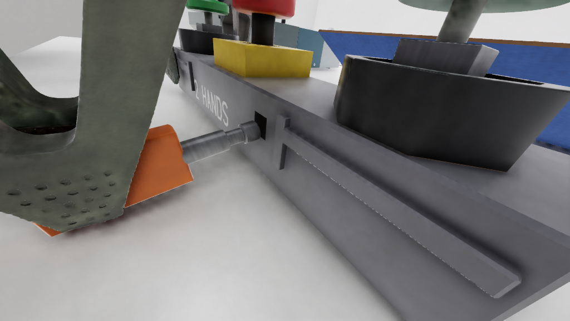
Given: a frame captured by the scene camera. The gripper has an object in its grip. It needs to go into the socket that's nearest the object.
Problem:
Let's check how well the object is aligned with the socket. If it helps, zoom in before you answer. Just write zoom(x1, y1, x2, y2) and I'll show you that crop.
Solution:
zoom(170, 70, 300, 200)
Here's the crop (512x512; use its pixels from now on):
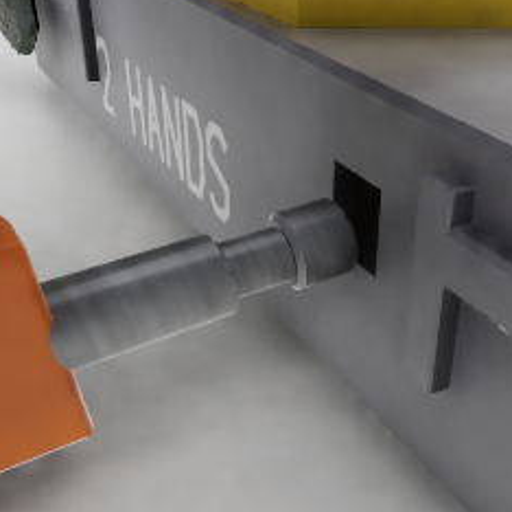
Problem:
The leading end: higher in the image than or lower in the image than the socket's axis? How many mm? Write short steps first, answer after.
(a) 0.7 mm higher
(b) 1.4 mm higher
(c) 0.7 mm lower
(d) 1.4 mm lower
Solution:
Leading end at (340, 234), socket at (355, 218)
Gap along the axis ≈ 1.4 mm
Pushed straight in, it lands at (352, 232)
Its miss has a component of 13.5 px toward the bottom of the picture
Scale that way ≈ 9.78 px/mm
Offset = 13.5 / 9.78 = 1.4 mm
Final answer: d
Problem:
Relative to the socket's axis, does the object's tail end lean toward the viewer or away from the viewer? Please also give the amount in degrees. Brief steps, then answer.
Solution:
If it were straight, the object would be seen about 63° from end-on
It's seen about 66° from end-on
Its tail end leans 66 - 63 = 3° away from the viewer, so its leading end points toward the viewer
Final answer: Away, 3°
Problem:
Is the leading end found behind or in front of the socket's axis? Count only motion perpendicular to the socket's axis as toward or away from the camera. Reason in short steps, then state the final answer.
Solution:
Leading end at (340, 234), socket at (355, 218)
Gap along the axis ≈ 1.4 mm
Pushed straight in, it lands at (352, 232)
Its miss has a component of 5.1 px away from the viewer
Scale that way ≈ 4.5 px/mm
Offset = 5.1 / 4.5 = 1.1 mm
Final answer: Behind
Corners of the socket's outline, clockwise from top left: (334, 159), (381, 189), (376, 278), (332, 242)
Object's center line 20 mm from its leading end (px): (150, 296)
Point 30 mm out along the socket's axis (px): (36, 270)
